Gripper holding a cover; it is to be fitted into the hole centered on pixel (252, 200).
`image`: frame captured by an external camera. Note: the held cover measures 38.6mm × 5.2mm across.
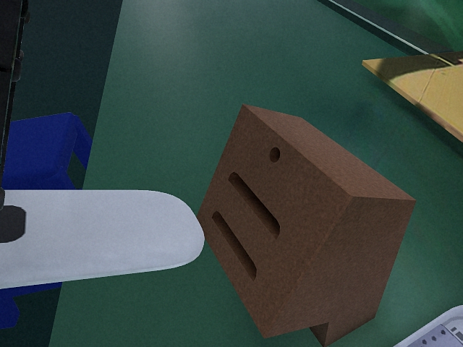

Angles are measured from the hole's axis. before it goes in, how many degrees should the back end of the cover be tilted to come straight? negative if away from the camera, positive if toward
+5°
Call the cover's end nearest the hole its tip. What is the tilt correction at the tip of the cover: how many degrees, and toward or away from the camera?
5° away from the camera
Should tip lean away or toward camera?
away
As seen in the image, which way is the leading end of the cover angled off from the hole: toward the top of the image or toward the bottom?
top
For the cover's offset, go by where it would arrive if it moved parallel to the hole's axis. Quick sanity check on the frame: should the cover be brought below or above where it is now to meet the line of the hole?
Above
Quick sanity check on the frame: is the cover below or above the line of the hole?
Below
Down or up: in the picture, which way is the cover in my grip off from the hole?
down
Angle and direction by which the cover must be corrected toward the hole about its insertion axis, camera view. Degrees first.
2° clockwise
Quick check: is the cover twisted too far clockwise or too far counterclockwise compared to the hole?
counterclockwise
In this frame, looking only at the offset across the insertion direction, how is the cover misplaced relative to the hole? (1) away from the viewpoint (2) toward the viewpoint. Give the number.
1
